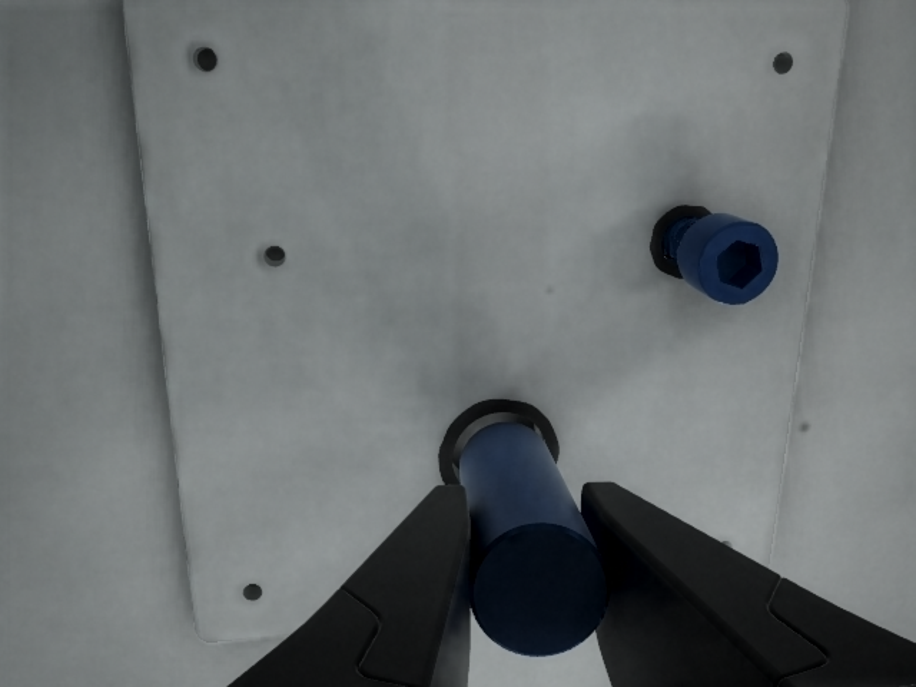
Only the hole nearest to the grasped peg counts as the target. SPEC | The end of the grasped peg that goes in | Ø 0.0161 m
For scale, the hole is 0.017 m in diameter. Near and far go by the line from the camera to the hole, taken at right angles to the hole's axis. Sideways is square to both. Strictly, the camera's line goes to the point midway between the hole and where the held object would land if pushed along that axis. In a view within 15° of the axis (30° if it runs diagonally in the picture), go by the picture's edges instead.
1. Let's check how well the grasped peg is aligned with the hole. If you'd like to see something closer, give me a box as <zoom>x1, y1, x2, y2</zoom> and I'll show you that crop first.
<zoom>380, 277, 790, 687</zoom>
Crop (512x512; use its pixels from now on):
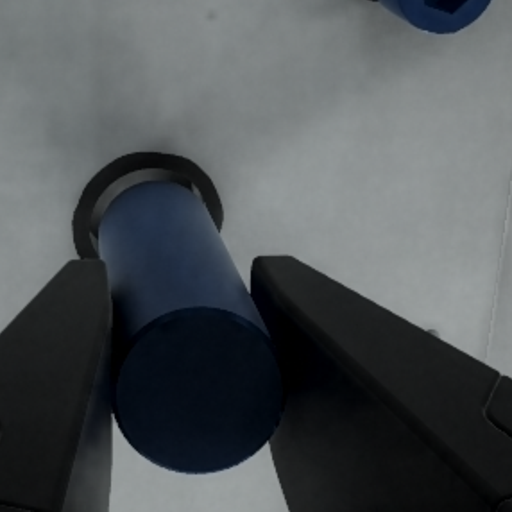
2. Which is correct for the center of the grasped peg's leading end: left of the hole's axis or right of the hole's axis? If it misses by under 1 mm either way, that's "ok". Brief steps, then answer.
Leading end at (156, 235), hole at (148, 223)
Gap along the axis ≈ 4.0 mm
Pushed straight in, it lands at (149, 222)
Its miss has a component of 1.3 px right
Scale that way ≈ 7.0 px/mm
Offset = 1.3 / 7.0 = 0.2 mm
Final answer: ok
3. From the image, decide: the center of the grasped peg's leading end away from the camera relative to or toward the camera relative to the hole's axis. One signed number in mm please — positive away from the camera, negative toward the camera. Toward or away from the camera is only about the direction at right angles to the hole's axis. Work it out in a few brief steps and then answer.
Leading end at (156, 235), hole at (148, 223)
Gap along the axis ≈ 4.0 mm
Pushed straight in, it lands at (149, 222)
Its miss has a component of 0.4 px toward the camera
Scale that way ≈ 6.21 px/mm
Offset = 0.4 / 6.21 = 0.1 mm
Final answer: -0.1
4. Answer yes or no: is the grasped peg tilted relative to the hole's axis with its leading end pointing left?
No
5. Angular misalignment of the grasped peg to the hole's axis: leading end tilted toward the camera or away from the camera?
Away
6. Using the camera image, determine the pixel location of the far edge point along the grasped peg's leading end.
(179, 286)
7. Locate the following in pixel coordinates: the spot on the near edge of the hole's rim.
(125, 174)
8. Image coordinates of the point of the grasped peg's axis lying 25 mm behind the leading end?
(173, 297)
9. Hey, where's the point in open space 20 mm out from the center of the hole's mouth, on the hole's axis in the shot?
(182, 294)
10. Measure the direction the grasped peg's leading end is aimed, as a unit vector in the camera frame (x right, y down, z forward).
[-0.02, -0.13, 0.99]
